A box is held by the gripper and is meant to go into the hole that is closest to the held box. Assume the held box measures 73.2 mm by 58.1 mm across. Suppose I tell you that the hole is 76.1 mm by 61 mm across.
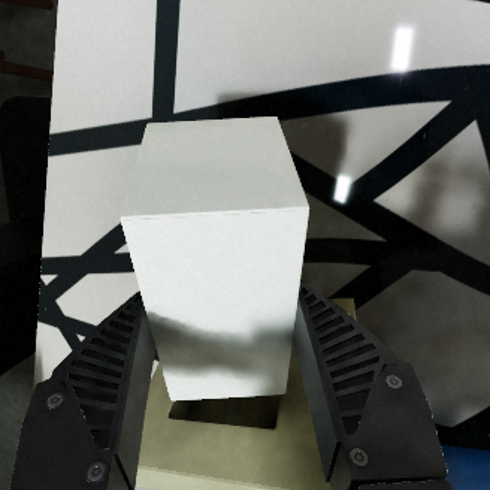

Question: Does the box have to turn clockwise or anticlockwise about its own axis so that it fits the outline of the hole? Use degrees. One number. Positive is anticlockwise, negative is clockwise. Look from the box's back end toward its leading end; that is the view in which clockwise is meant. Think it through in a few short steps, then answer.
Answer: Across its leading end, its midline runs from (174, 342) to (276, 336)
Matched to the hole, that would run from (177, 331) to (276, 348)
So it's rolled about 16° anticlockwise
Answer: -16

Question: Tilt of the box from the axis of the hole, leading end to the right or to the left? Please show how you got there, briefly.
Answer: Leading end at (225, 339)
50 mm back along its center line: (221, 276)
If it were straight, that would be at (199, 272)
The difference has a component of 18.7 px to the right
At about 2.05 px/mm, that's 18.7 / 2.05 = 9.1 mm
Its back end leans asin(9.1 / 50) = 10° that way, so its leading end points to the left
Answer: left

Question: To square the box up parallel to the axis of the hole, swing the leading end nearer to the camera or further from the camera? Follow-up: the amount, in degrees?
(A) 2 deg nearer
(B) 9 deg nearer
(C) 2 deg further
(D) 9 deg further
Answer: B

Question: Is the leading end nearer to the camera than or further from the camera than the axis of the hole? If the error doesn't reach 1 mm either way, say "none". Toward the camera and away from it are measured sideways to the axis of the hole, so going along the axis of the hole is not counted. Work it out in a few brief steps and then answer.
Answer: Leading end at (225, 339), hole at (234, 364)
Gap along the axis ≈ 19.8 mm
Pushed straight in, it lands at (234, 361)
Its miss has a component of 3.3 px further from the camera
Scale that way ≈ 1.3 px/mm
Offset = 3.3 / 1.3 = 2.5 mm
Answer: further

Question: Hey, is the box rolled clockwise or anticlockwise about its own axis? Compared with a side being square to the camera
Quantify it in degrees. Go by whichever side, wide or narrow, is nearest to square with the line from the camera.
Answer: 1 deg clockwise

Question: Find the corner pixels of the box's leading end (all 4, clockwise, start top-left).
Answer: (178, 295), (268, 290), (286, 395), (170, 402)

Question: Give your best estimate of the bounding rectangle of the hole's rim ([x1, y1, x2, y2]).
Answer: [167, 317, 293, 430]

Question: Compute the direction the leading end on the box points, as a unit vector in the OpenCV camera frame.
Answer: [0.04, 0.73, 0.68]
